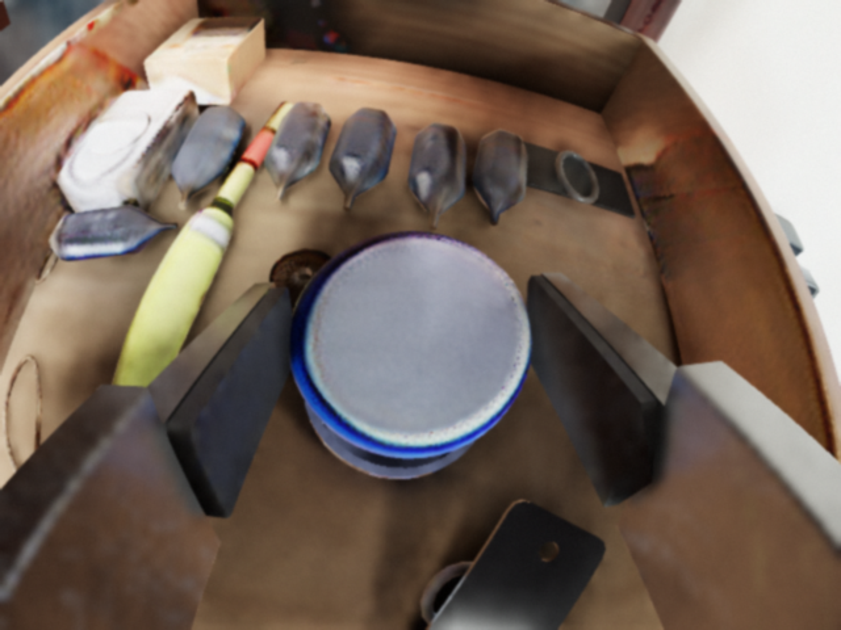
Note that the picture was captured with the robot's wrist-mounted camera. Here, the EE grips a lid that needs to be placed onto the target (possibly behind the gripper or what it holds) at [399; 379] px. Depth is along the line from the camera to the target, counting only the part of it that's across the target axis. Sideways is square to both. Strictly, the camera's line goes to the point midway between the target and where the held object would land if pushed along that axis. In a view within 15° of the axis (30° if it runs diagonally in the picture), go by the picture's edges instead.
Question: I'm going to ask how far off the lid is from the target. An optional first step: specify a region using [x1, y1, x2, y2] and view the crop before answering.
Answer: [210, 120, 630, 540]
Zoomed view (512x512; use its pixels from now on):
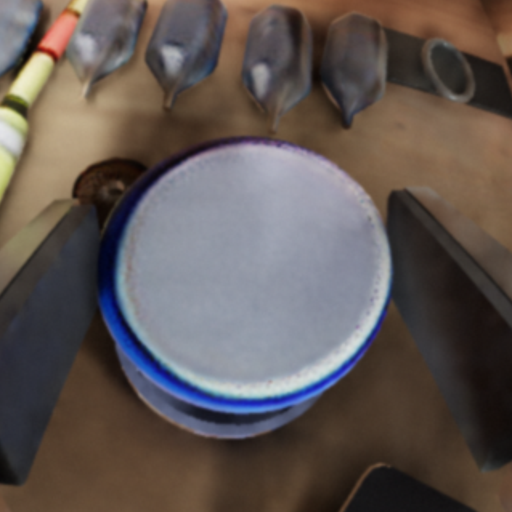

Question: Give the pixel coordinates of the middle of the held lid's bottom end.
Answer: (244,269)

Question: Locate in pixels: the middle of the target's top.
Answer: (231,317)

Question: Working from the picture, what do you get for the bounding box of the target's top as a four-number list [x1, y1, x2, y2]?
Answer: [111, 214, 345, 436]

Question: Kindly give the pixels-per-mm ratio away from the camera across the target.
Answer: 5.0

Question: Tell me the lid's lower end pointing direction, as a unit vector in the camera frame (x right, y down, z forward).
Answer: [-0.01, 0.47, 0.88]

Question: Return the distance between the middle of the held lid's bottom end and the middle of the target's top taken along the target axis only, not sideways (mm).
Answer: 16.3 mm

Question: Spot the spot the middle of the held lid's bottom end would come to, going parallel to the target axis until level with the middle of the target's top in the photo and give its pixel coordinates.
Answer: (230,304)

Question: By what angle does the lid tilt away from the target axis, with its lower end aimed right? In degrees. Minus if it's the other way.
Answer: 9.7

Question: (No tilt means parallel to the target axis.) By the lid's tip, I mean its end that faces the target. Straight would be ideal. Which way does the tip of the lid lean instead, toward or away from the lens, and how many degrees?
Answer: Away from the lens, 3.7°

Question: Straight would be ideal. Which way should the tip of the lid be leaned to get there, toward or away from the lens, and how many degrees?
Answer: Toward the lens, 3.7°

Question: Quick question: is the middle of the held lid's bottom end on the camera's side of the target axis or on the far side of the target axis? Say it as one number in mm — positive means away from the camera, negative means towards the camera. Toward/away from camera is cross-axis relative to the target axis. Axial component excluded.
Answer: 2.4

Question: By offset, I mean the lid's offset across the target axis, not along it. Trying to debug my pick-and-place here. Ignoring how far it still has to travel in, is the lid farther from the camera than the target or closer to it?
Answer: Farther

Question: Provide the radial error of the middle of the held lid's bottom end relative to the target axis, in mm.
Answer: 2.7 mm
